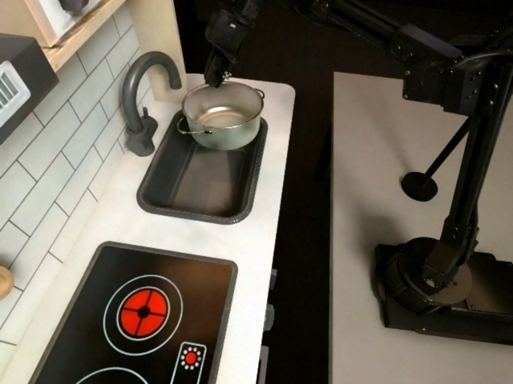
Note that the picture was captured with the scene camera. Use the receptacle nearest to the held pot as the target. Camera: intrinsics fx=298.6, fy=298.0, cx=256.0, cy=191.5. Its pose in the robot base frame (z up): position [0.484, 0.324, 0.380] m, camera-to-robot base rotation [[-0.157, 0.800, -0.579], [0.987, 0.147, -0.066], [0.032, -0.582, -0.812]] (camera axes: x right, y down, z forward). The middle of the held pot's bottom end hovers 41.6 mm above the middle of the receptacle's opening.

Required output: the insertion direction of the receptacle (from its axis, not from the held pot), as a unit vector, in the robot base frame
[0.00, 0.00, -1.00]
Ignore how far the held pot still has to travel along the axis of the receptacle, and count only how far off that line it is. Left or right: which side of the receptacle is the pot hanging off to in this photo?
right
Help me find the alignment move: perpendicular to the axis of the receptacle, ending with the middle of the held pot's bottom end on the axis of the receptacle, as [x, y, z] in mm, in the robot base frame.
[21.6, -26.2, 0.0]
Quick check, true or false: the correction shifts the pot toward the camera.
True
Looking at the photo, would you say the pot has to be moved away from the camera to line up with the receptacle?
No
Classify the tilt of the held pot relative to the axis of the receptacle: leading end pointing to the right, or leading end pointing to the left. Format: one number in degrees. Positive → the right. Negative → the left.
0
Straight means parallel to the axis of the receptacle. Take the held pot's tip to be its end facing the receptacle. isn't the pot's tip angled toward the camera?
yes
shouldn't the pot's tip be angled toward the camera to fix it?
no
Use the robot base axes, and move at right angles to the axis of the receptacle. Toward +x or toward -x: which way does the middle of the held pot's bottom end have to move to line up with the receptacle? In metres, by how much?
0.0216 m +x
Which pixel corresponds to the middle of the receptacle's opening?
x=208, y=155
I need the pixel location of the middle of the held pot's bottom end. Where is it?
x=225, y=130
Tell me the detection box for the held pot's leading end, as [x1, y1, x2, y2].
[195, 112, 254, 150]
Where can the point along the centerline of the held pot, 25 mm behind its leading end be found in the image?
x=224, y=117
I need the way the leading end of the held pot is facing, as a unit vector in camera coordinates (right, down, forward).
[-0.02, 0.64, 0.77]
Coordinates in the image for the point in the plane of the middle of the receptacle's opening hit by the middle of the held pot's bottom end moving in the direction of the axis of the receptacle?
x=226, y=148
